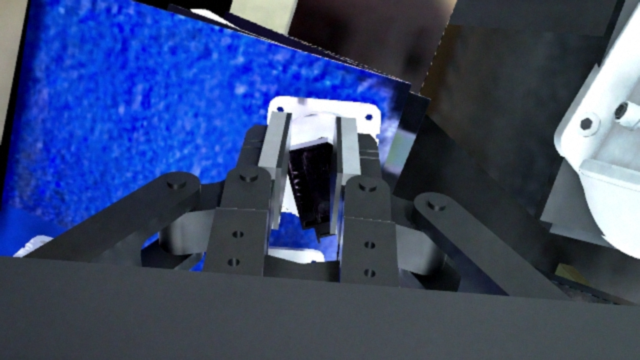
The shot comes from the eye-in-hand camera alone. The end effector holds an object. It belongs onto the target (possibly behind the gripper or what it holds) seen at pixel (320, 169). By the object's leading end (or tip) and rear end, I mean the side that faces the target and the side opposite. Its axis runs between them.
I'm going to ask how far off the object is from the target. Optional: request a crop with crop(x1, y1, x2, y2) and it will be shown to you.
crop(190, 80, 400, 290)
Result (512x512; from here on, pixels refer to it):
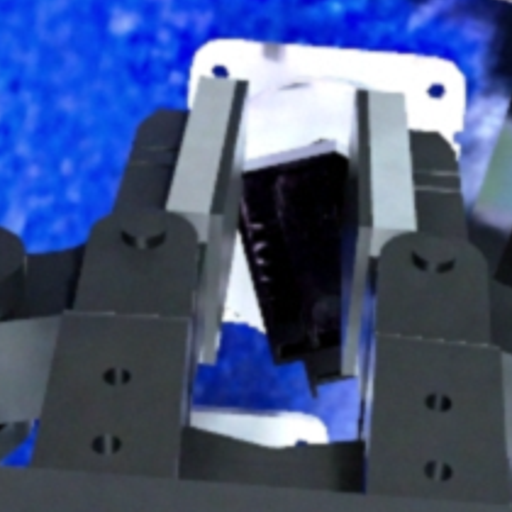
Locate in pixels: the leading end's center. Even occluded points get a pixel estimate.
[313, 258]
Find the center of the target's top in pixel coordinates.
[318, 217]
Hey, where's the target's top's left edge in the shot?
[182, 215]
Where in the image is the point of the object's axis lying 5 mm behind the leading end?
[313, 269]
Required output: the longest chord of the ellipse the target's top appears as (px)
270
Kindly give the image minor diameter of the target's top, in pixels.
258
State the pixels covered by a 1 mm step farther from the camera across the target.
6.3
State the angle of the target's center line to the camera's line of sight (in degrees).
15.1
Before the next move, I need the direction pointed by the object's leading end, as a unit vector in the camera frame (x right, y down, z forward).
[0.00, -0.29, 0.96]
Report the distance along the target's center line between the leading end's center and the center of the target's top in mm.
11 mm
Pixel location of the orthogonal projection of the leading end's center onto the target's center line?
[318, 238]
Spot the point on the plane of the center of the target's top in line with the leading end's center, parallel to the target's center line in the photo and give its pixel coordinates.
[314, 237]
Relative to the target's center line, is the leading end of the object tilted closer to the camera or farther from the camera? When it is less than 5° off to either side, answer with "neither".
neither
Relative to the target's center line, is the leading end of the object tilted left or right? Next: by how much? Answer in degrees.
0.2° left
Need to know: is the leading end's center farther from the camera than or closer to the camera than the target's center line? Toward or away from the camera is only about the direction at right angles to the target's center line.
farther
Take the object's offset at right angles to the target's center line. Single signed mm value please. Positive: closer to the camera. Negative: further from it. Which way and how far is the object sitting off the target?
-3
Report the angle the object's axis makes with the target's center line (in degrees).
0.7
